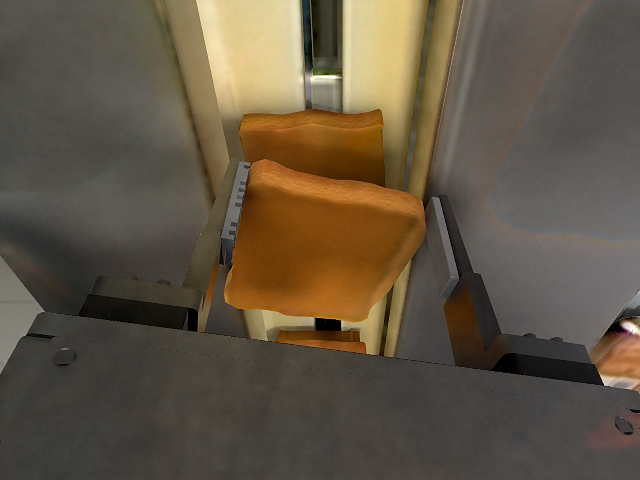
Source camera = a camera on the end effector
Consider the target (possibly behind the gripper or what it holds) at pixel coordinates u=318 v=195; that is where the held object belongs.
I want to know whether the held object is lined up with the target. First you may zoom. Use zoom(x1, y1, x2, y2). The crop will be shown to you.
zoom(160, 20, 520, 380)
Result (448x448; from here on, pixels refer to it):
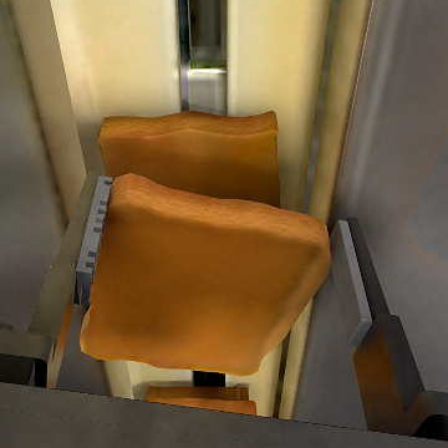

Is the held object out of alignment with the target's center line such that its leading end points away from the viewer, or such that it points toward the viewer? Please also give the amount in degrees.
3° toward

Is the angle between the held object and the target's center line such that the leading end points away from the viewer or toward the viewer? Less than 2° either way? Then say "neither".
toward

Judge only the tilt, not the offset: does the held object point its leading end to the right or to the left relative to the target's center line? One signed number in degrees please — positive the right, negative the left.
1

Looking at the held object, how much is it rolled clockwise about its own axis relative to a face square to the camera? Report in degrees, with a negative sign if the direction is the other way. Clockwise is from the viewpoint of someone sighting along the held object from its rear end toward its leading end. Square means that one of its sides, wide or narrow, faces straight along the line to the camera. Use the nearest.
12

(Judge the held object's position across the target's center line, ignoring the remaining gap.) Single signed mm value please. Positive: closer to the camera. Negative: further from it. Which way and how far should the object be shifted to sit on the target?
4.9

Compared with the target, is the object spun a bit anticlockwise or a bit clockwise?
clockwise
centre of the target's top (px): (197, 218)
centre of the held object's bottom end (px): (195, 280)
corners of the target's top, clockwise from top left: (91, 134), (289, 125), (281, 284), (127, 289)
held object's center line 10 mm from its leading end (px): (194, 301)
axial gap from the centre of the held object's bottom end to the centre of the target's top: 2.83 cm
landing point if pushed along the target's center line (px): (197, 227)
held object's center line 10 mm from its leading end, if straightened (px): (194, 300)
